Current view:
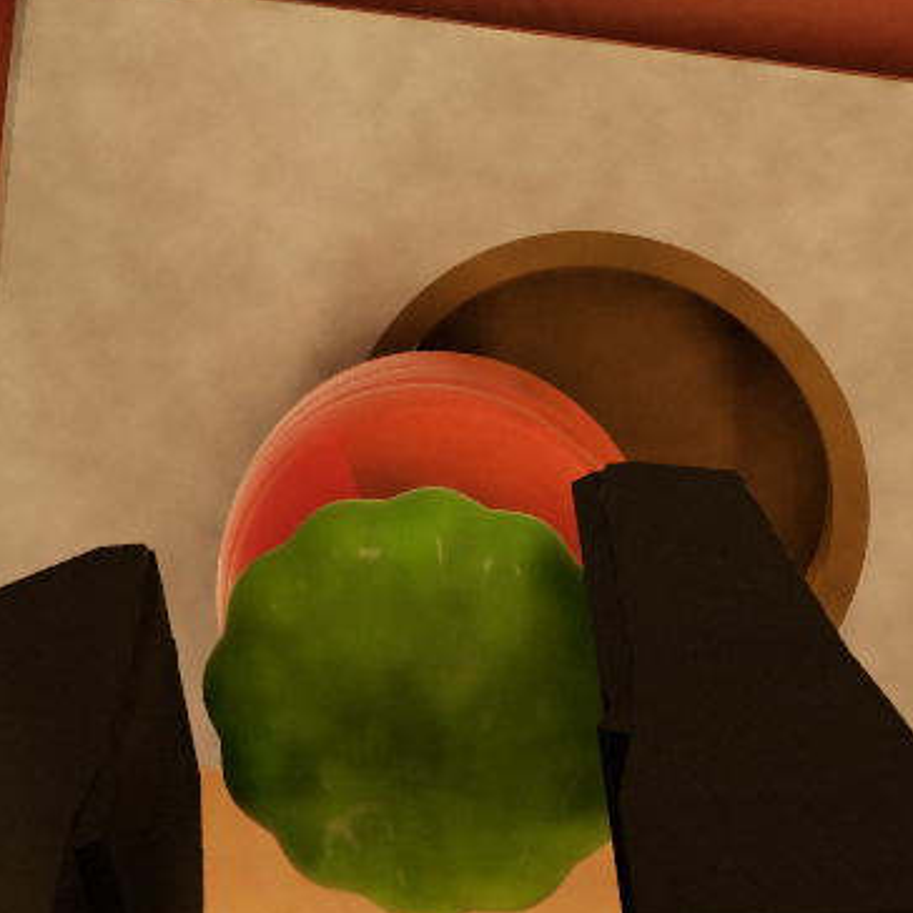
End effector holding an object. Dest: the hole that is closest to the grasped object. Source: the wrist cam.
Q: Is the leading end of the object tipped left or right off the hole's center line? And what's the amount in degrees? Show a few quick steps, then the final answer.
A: Leading end at (437, 563)
30 mm back along its center line: (426, 658)
If it were straight, that would be at (391, 661)
The difference has a component of 34.3 px right
At about 13.51 px/mm, that's 34.3 / 13.51 = 2.5 mm
Its rear end leans asin(2.5 / 30) = 5° that way, so its leading end points left
Answer: 5 degrees left
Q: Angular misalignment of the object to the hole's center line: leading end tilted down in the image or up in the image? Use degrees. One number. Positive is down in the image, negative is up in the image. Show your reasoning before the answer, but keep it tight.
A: Leading end at (437, 563)
30 mm back along its center line: (426, 658)
If it were straight, that would be at (391, 661)
The difference has a component of 4.7 px up in the image
At about 13.24 px/mm, that's 4.7 / 13.24 = 0.4 mm
Its rear end leans asin(0.4 / 30) = 1° that way, so its leading end points down in the image
Answer: +1
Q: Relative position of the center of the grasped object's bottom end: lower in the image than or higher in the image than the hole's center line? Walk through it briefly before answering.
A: Leading end at (437, 563), hole at (590, 503)
Gap along the axis ≈ 7.5 mm
Pushed straight in, it lands at (446, 543)
Its miss has a component of 44.8 px down in the image
Scale that way ≈ 11.01 px/mm
Offset = 44.8 / 11.01 = 4.1 mm
Answer: lower
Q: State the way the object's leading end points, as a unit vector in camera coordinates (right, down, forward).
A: [0.05, -0.11, 0.99]
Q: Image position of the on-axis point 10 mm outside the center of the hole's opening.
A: (584, 528)
